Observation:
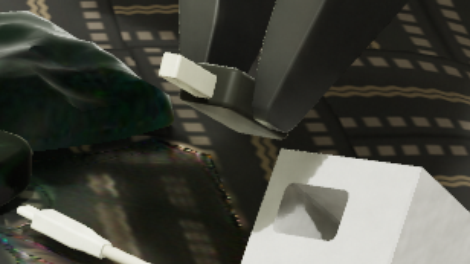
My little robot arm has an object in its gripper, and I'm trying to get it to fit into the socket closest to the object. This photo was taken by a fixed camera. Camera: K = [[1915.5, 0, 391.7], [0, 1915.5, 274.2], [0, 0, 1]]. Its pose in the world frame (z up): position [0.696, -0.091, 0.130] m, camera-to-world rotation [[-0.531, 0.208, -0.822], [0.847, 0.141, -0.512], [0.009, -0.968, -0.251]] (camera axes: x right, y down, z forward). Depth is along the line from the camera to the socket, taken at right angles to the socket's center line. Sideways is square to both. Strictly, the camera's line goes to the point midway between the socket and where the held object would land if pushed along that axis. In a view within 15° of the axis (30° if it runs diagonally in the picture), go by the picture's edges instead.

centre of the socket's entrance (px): (310, 211)
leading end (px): (267, 118)
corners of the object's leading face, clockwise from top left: (245, 95), (299, 104), (289, 142), (236, 133)
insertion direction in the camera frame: [0.44, 0.36, 0.82]
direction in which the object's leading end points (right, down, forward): [0.37, 0.17, 0.91]
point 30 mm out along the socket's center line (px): (228, 144)
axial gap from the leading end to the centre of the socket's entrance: 20.7 mm
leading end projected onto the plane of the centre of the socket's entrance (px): (322, 165)

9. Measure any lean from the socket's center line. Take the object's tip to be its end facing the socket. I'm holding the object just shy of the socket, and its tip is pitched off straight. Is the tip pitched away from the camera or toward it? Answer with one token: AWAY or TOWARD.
AWAY

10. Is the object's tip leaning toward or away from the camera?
It's leaning away from the camera.

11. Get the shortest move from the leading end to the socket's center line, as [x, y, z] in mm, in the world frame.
[5.1, 0.9, -7.7]

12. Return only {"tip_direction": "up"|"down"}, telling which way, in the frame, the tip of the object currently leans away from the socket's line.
{"tip_direction": "up"}

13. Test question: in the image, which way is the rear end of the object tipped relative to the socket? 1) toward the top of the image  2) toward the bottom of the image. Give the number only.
2

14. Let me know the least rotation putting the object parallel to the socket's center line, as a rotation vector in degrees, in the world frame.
[4, -10, -6]

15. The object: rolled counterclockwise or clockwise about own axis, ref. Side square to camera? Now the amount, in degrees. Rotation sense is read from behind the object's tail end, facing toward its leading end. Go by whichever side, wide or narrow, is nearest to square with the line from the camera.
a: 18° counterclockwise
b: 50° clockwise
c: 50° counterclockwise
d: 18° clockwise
a

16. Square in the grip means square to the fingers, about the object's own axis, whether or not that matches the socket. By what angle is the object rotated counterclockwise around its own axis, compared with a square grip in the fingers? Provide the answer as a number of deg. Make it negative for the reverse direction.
4

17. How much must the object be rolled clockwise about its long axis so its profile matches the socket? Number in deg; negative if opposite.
0
